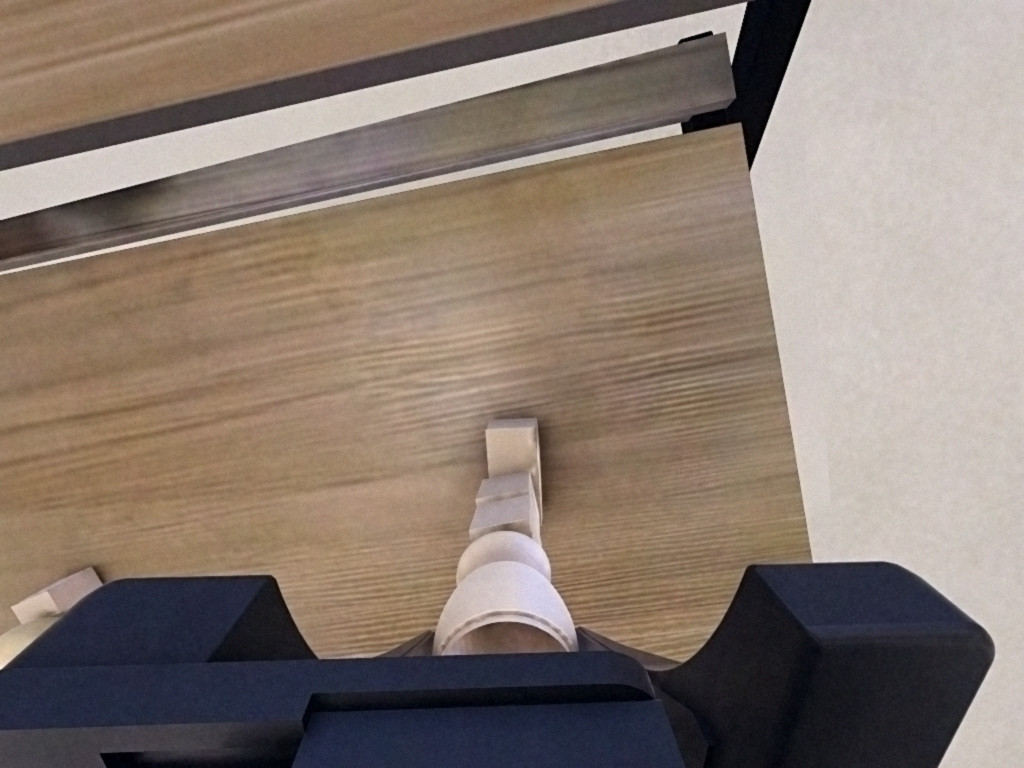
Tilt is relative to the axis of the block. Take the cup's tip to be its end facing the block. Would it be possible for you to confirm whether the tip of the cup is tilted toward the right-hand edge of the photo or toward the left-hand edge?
It is tilted toward the left-hand edge.
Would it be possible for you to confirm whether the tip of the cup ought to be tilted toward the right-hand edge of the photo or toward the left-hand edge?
It ought to be tilted toward the right-hand edge.
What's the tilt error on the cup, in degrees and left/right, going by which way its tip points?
5° left
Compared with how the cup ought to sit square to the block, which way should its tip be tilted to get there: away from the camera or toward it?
Toward it
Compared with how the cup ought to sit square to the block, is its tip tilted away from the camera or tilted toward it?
Away from the camera
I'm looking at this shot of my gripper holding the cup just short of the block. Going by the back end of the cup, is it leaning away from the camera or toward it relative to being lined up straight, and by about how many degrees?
Toward the camera, 2°
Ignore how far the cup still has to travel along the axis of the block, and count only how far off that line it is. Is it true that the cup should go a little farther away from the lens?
No
